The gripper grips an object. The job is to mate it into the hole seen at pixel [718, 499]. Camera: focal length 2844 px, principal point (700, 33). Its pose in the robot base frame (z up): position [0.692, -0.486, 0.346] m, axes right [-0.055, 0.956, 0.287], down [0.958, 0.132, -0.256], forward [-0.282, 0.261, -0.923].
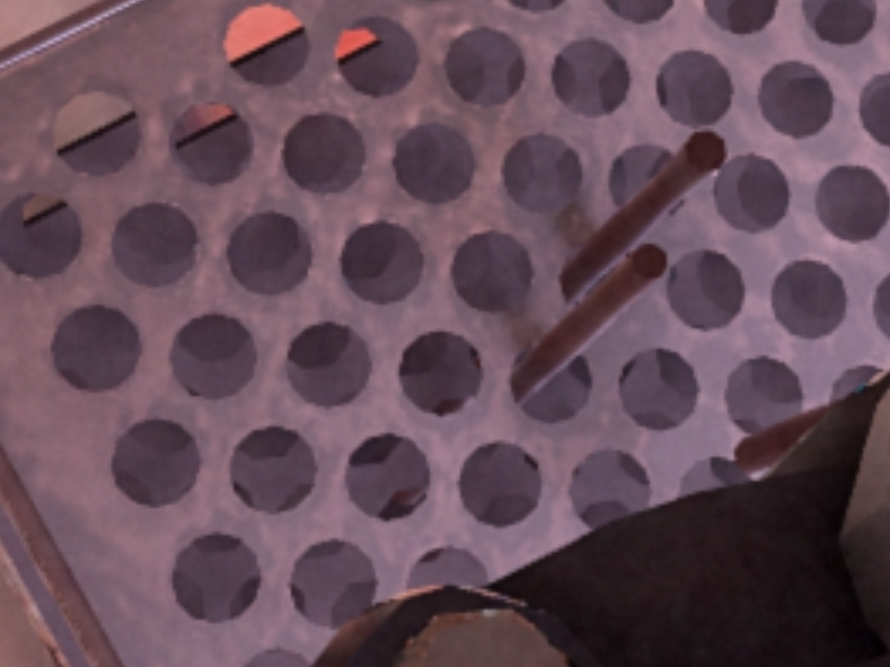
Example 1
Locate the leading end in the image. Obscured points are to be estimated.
(751, 455)
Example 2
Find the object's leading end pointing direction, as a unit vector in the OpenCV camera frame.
[-0.31, 0.27, 0.91]
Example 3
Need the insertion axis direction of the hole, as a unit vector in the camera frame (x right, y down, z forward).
[-0.29, 0.26, 0.92]
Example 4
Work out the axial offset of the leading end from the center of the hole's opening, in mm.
29.3 mm
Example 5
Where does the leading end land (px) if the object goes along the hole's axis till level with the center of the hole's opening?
(658, 492)
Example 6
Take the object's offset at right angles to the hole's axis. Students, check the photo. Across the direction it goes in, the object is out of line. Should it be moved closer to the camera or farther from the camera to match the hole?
Farther
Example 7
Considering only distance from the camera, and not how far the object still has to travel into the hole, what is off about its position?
It is too close to the camera
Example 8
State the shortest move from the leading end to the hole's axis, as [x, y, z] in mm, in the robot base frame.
[0.1, 6.0, 0.0]
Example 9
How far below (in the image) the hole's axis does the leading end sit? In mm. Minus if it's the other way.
-2.6
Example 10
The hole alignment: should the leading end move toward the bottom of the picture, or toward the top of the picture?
Down
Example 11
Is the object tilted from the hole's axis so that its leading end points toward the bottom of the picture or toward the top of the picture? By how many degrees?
0°
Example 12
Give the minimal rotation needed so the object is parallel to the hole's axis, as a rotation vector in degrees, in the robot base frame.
[2, 1, 0]
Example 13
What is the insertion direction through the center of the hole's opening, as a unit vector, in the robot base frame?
[0.00, 0.00, -1.00]
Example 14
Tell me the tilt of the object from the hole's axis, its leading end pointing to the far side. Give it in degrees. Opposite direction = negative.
-2
